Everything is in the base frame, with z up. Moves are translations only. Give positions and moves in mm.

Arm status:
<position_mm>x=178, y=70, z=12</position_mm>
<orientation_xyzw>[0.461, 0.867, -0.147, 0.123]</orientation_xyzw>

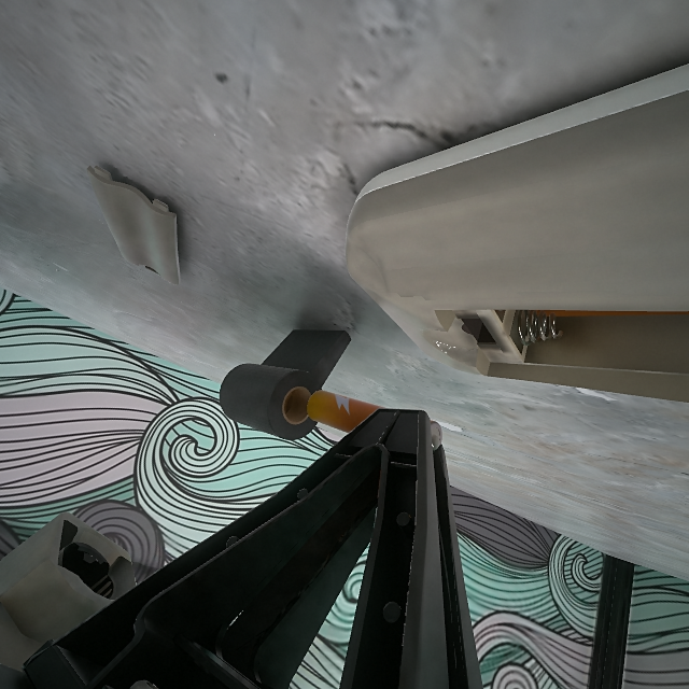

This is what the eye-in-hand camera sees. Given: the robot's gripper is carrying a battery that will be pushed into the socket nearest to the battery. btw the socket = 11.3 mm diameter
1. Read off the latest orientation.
[0.461, 0.867, -0.147, 0.123]
